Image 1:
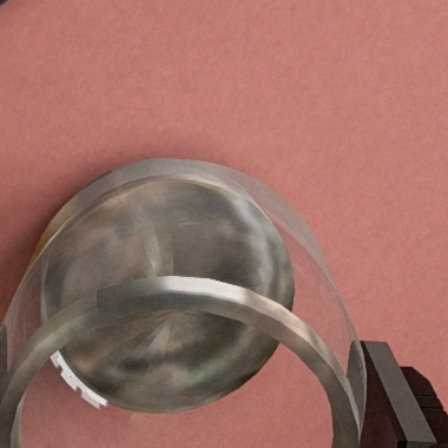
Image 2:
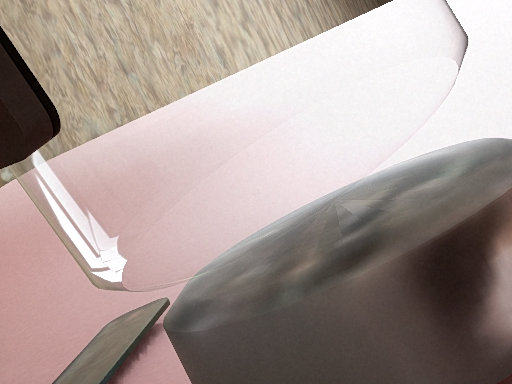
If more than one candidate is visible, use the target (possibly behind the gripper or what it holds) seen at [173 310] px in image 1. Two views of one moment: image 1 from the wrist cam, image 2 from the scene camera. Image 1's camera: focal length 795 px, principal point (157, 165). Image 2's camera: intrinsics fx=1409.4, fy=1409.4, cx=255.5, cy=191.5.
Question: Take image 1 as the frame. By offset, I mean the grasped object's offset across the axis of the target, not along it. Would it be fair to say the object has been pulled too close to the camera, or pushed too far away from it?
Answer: pulled
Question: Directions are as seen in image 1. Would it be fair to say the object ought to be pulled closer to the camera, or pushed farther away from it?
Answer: pushed
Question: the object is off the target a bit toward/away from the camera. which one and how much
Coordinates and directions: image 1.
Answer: toward, 7.0 mm
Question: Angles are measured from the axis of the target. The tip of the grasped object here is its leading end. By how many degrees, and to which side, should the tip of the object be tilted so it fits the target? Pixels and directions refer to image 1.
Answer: 10° to the left
